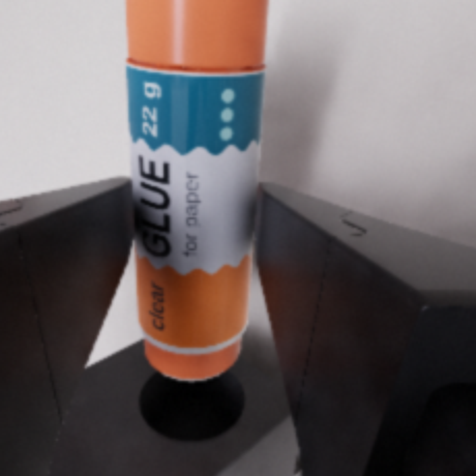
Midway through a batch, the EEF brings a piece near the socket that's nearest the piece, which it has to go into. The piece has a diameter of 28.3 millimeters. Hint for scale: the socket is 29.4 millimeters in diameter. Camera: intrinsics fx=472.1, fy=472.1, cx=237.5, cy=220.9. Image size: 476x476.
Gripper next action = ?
Shift the piece 0.20 cm to the near side. Then slide it straight in.
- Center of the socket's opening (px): [192, 397]
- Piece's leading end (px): [192, 351]
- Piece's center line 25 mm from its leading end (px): [194, 273]
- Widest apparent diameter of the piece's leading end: 87 px
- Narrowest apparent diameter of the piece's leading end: 59 px
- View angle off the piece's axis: 49°

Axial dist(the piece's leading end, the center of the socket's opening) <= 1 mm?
No
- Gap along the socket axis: 1.44 cm
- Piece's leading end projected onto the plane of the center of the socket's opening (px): [192, 391]
